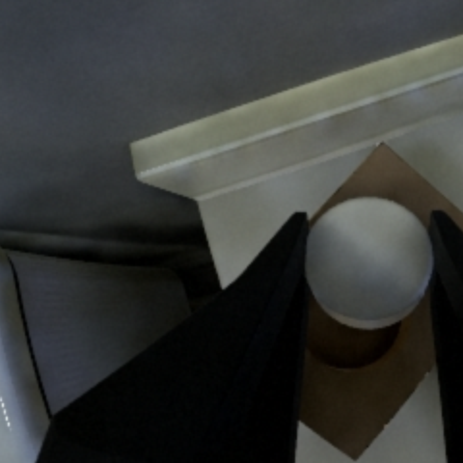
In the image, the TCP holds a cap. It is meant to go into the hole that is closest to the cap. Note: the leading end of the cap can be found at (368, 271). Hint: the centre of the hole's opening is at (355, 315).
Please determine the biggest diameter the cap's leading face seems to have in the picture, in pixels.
119 px

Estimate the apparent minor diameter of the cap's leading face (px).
112 px

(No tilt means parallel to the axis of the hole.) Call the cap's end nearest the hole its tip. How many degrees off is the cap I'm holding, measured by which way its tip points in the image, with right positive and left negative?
15°

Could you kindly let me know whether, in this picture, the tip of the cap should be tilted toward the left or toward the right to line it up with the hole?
The tip should be tilted toward the left.

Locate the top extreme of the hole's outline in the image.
(355, 257)

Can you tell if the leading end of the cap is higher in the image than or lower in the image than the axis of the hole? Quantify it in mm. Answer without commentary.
Higher, 11 mm

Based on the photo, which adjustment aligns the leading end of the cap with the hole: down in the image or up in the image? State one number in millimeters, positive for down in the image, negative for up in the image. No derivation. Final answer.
11

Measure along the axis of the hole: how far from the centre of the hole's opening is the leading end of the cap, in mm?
Unclear from nearly end-on: about 15 to 30 mm. A side view would help.

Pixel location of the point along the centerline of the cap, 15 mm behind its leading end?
(368, 254)

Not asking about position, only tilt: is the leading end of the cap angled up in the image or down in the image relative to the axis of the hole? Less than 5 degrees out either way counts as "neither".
Down

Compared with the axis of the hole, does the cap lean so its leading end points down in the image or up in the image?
Down

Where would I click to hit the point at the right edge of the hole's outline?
(411, 314)

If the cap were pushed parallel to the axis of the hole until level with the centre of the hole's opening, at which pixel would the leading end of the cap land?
(352, 276)

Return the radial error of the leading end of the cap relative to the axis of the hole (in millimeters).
12 mm
